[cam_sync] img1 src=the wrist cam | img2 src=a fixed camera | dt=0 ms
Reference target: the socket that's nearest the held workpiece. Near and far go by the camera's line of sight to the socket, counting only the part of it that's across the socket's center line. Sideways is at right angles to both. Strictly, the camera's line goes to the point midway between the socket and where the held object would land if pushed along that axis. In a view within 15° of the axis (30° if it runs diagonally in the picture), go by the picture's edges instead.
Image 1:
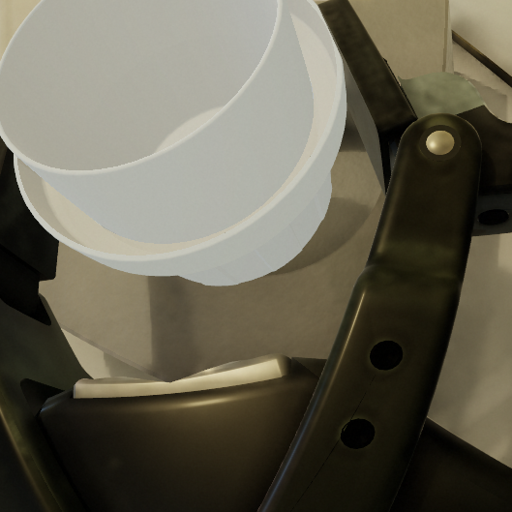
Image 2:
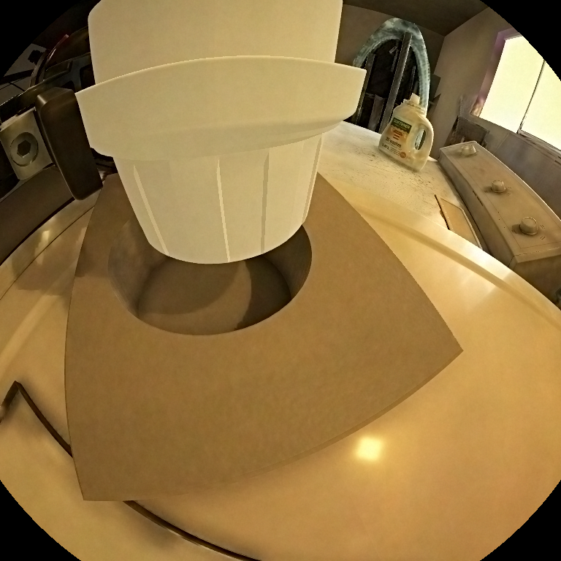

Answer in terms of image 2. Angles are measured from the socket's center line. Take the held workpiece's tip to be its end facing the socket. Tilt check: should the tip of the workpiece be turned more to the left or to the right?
left
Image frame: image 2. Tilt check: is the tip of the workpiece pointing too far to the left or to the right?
right
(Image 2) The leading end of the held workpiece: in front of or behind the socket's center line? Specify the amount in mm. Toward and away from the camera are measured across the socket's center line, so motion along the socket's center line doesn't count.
behind, 12 mm
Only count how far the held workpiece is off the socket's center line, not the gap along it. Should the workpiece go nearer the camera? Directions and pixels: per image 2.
Yes
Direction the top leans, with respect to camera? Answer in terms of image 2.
Toward the camera.
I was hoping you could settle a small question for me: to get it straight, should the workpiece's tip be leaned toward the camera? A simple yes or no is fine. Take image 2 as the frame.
Yes
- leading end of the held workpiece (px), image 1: (228, 186)
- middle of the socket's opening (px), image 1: (271, 163)
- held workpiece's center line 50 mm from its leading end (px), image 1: (155, 79)
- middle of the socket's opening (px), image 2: (207, 237)
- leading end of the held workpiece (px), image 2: (223, 201)
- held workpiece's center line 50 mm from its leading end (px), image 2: (214, 49)
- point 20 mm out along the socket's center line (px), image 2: (204, 182)
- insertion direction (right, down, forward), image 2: [-0.16, 0.62, 0.77]
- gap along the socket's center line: 5 mm
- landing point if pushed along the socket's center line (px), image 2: (223, 214)
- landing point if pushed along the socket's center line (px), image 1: (235, 194)
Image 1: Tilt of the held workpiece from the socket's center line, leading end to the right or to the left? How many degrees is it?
left, 4°
